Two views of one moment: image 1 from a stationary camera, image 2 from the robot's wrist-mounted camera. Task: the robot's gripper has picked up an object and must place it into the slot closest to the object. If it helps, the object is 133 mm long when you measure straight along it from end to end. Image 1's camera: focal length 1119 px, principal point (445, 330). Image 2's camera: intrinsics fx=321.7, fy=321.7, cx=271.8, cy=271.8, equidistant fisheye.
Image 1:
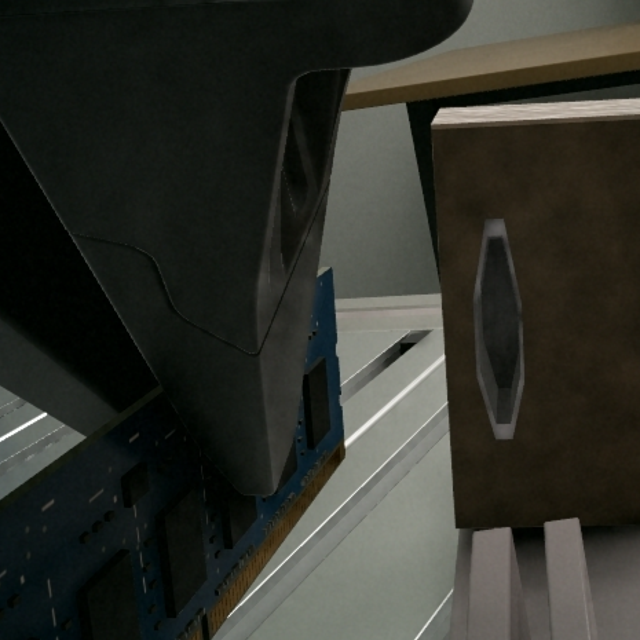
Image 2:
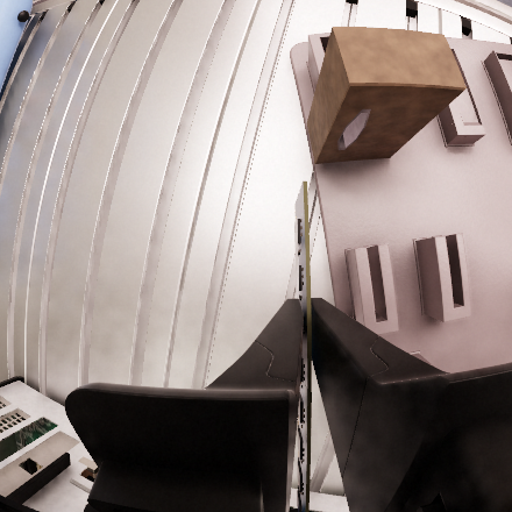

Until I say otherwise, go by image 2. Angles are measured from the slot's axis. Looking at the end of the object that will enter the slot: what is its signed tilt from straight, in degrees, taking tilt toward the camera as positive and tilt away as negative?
-4°

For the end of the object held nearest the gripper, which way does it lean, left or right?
left

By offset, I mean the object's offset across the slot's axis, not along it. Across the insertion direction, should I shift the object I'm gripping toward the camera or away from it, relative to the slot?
I should shift it away from the camera.

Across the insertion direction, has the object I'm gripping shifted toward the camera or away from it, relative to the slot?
It has shifted toward the camera.

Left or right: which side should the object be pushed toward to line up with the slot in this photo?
right

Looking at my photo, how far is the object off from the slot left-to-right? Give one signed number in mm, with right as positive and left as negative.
-22.7 mm
